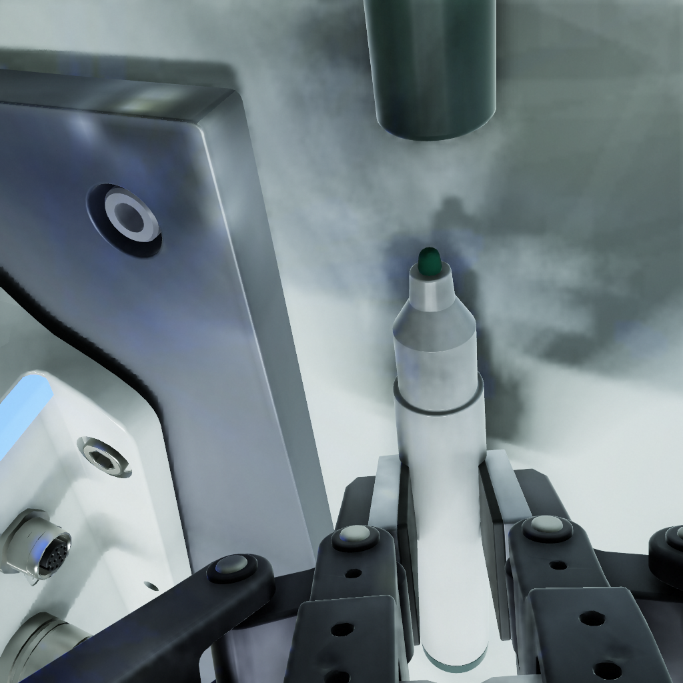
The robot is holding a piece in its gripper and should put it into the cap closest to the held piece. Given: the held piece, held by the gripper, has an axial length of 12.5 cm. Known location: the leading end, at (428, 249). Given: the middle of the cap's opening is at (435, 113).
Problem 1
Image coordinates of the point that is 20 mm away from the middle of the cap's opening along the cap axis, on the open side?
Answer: (442, 228)
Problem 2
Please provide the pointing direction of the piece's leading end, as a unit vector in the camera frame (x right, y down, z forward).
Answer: [-0.13, -0.78, -0.61]
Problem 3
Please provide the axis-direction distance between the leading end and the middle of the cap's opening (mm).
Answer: 24.0 mm
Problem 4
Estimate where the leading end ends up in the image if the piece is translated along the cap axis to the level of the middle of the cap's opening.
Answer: (419, 114)
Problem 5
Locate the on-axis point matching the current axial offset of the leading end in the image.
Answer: (443, 248)
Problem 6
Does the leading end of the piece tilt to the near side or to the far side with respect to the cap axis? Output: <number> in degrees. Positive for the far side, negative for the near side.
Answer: 5
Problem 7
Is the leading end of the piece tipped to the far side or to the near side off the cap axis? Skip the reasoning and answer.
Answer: far side
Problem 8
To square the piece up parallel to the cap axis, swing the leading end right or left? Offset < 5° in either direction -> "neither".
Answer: neither
